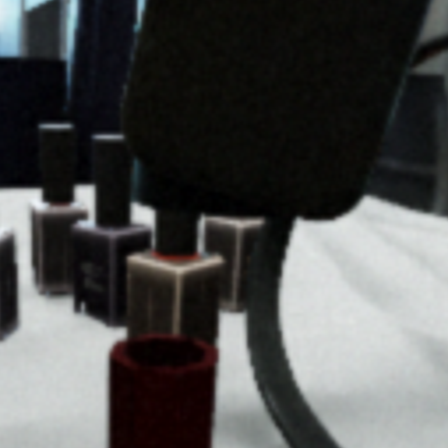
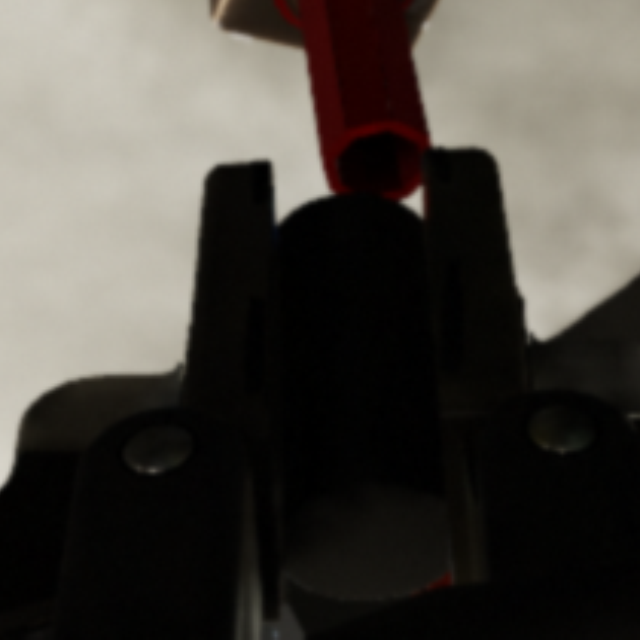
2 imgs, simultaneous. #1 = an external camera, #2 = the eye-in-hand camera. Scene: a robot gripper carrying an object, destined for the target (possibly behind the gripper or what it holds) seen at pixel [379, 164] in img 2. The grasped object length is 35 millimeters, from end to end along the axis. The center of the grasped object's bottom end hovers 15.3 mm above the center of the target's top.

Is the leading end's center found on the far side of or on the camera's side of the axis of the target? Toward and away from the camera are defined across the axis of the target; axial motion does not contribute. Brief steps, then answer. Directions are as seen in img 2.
Img 2: leading end at (350, 251), target at (379, 164)
Img 1: leading end at (210, 207), target at (164, 352)
Let g be the gap along the axis, d the offset away from img 2's camera, and s the offset to the right in img 2
s ≈ -4.5 mm
In img 2 it looks 8.1 mm out along the axis: 0.7 g + 0.72 d + 0.01 s = 8.1
In img 1 it looks 4.3 mm across the axis (right is positive): -0.98 d - 0.19 s = 4.3
Solving: g = 15.3 mm, d = -3.5 mm
Answer: Camera's side
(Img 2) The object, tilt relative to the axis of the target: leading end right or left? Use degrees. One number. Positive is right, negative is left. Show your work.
Leading end at (350, 251)
30 mm back along its center line: (368, 498)
If it were straight, that would be at (388, 501)
The difference has a component of 19.3 px left
At about 11.51 px/mm, that's 19.3 / 11.51 = 1.7 mm
Its back end leans asin(1.7 / 30) = 3° that way, so its leading end points right
Answer: 3
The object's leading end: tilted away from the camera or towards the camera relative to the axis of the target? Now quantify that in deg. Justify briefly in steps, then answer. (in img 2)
If it were straight, the object would be seen about 47° from end-on
It's seen about 46° from end-on
Its back end leans 47 - 46 = 1° towards the camera, so its leading end points away from the camera
Answer: 1° away
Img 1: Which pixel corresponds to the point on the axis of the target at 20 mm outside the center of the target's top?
(171, 163)
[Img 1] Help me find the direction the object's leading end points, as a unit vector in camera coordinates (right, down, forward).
[-0.07, 0.93, 0.36]
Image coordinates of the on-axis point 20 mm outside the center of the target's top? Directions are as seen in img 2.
(404, 302)
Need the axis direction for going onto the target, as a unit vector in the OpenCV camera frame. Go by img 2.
[-0.13, -0.66, 0.74]
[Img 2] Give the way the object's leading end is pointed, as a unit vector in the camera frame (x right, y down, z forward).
[-0.07, -0.64, 0.76]
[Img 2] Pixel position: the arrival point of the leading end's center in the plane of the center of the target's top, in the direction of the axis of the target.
(333, 147)
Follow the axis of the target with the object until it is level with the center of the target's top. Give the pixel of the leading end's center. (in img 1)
(201, 342)
